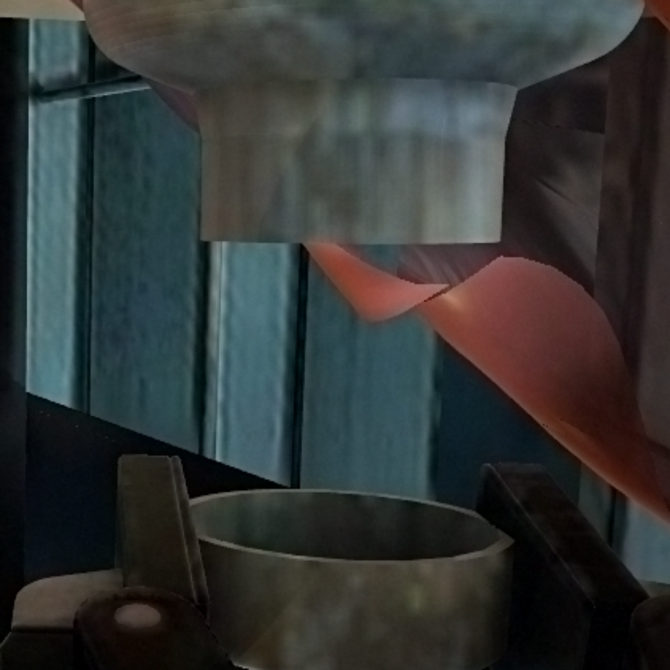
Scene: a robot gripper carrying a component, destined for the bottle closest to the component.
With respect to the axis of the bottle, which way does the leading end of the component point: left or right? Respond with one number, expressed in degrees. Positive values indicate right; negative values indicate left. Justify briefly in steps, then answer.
Leading end at x=337, y=522
10 mm back along its center line: x=333, y=606
If it were straight, that would be at x=334, y=606
The difference has a component of 1.7 px left
At about 8.75 px/mm, that's 1.7 / 8.75 = 0.2 mm
Its back end leans asin(0.2 / 10) = 1° that way, so its leading end points right
Answer: 1
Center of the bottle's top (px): x=347, y=240
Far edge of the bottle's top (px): x=347, y=237
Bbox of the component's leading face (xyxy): [167, 489, 515, 564]
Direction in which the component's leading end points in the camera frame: [0.02, -0.99, -0.14]
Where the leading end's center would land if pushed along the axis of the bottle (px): x=345, y=238
